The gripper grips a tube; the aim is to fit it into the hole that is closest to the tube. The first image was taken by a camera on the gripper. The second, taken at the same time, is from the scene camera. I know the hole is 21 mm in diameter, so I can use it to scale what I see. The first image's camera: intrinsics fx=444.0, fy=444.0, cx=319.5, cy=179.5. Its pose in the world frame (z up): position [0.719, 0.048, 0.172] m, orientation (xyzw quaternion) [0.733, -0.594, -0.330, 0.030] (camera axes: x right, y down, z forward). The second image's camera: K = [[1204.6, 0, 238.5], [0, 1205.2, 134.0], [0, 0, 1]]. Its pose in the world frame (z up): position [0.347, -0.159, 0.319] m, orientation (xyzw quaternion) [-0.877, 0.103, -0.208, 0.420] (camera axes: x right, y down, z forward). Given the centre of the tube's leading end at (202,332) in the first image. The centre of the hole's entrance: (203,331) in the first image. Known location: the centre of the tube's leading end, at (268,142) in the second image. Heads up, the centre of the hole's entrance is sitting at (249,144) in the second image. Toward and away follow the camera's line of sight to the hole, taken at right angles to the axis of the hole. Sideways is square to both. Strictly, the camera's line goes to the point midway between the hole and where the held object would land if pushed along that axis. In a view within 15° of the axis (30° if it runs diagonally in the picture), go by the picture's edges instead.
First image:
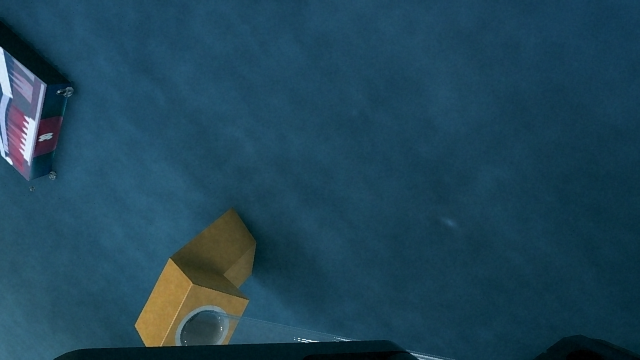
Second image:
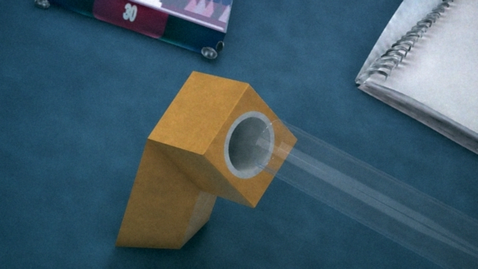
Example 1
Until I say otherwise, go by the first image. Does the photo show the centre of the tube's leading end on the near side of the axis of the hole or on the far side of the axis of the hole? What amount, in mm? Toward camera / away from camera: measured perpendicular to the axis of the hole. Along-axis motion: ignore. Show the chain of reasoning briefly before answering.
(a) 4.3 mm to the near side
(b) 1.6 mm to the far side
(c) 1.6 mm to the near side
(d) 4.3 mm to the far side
The first image: leading end at (202,332), hole at (203,331)
The second image: leading end at (268,142), hole at (249,144)
Let g be the gap along the axis, d the offset away from the first image's camera, and s the offset to the right in the first image
s ≈ -0.3 mm
In the first image it looks 0.1 mm out along the axis: 0.61 g + 0.8 d = 0.1
In the second image it looks 6.4 mm out along the axis: 0.7 g - 0.58 d + 0.41 s = 6.4
Solving: g = 5.8 mm, d = -4.3 mm
So: a
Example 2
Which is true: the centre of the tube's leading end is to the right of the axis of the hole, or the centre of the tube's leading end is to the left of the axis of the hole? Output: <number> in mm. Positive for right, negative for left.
-0.3
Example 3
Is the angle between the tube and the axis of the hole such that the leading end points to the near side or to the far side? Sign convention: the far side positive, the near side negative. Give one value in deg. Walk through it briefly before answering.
Leading end at (202,332)
20 mm back along its center line: (229,339)
If it were straight, that would be at (221,356)
The difference has a component of 4.7 px to the near side
At about 1.9 px/mm, that's 4.7 / 1.9 = 2.5 mm
Its back end leans asin(2.5 / 20) = 7° that way, so its leading end points to the far side
So: 7
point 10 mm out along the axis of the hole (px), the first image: (211,342)
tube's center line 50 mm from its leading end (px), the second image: (382,202)
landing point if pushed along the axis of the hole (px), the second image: (257,139)
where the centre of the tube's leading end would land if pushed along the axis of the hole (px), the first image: (197,326)
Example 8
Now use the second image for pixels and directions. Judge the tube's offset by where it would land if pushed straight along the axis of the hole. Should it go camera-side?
Yes.
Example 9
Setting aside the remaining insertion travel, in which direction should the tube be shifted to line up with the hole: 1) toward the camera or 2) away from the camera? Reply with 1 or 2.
1
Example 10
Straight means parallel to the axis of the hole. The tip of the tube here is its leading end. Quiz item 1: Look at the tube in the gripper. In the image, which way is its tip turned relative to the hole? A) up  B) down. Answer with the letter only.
A
